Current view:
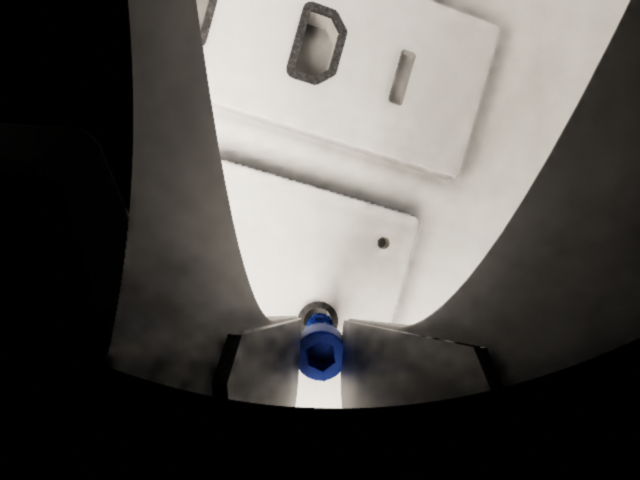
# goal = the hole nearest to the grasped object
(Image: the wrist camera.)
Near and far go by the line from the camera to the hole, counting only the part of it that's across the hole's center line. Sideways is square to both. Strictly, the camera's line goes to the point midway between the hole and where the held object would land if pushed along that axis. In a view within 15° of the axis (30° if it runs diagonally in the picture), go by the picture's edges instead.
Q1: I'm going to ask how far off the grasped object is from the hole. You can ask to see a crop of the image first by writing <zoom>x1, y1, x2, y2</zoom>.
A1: <zoom>280, 280, 380, 380</zoom>
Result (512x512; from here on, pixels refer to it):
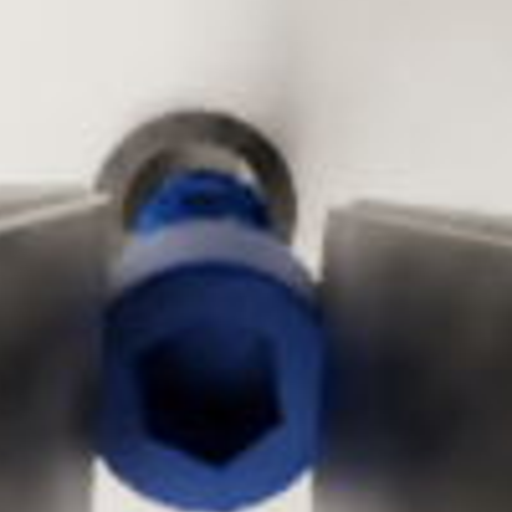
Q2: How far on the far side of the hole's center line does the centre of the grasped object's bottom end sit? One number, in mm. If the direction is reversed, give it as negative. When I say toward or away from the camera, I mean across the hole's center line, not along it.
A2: 0.5
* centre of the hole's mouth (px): [193, 214]
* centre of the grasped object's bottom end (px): [204, 234]
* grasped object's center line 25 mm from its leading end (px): [208, 370]
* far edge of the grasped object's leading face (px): [239, 292]
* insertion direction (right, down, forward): [-0.15, -0.06, 0.99]
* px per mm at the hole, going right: 16.6
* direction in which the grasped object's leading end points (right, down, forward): [-0.01, -0.09, 1.00]
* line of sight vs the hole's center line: 15 degrees
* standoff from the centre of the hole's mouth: 3.1 mm
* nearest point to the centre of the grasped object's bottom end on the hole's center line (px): [200, 226]
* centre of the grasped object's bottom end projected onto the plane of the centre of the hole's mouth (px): [196, 222]
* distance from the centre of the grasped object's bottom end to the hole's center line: 0.5 mm
